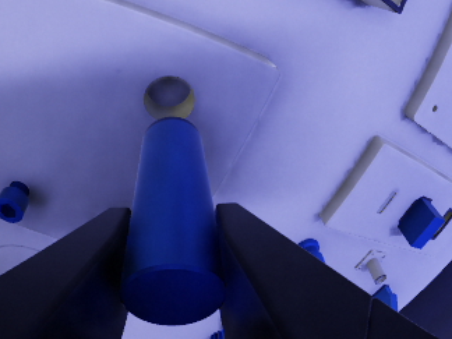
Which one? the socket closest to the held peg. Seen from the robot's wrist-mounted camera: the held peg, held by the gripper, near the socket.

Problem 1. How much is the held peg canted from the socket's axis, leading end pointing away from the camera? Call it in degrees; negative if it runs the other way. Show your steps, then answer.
If it were straight, the held peg would be seen about 29° from end-on
It's seen about 28° from end-on
Its back end leans 29 - 28 = 1° toward the camera, so its leading end points away from the camera
Final answer: 1
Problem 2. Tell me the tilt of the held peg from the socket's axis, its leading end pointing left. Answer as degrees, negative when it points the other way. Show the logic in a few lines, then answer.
Leading end at (172, 143)
30 mm back along its center line: (172, 216)
If it were straight, that would be at (174, 219)
The difference has a component of 1.3 px left
At about 5.18 px/mm, that's 1.3 / 5.18 = 0.3 mm
Its back end leans asin(0.3 / 30) = 1° that way, so its leading end points right
Final answer: -1
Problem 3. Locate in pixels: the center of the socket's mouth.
(169, 100)
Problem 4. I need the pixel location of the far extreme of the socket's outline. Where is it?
(169, 123)
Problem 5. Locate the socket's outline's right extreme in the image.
(194, 99)
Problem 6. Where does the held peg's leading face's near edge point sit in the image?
(171, 115)
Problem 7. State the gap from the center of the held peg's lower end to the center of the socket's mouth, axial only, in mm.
24.5
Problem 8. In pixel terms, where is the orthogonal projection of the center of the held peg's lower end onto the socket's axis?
(170, 135)
